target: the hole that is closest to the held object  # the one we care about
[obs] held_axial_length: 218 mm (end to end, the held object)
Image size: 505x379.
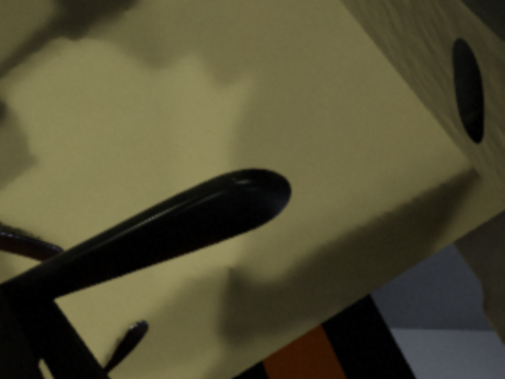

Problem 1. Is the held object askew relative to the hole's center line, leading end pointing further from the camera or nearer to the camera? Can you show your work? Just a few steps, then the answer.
If it were straight, the held object would be seen about 93° from end-on
It's seen about 95° from end-on
Its rear end leans 95 - 93 = 2° further from the camera, so its leading end points nearer to the camera
=> Nearer
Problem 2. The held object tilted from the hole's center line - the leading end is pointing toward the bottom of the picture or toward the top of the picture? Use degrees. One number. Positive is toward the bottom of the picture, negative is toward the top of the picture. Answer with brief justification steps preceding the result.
Leading end at (289, 182)
50 mm back along its center line: (65, 278)
If it were straight, that would be at (69, 295)
The difference has a component of 17.5 px toward the top of the picture
At about 4.35 px/mm, that's 17.5 / 4.35 = 4.0 mm
Its rear end leans asin(4.0 / 50) = 5° that way, so its leading end points toward the bottom of the picture
=> 5
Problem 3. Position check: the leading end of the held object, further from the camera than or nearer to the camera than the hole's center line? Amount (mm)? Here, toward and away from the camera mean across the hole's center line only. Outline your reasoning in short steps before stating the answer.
Leading end at (289, 182), hole at (468, 96)
Gap along the axis ≈ 24.0 mm
Pushed straight in, it lands at (453, 97)
Its miss has a component of 13.9 px further from the camera
Scale that way ≈ 2.08 px/mm
Offset = 13.9 / 2.08 = 6.7 mm
=> Further, 6.7 mm
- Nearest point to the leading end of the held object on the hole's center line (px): (289, 187)
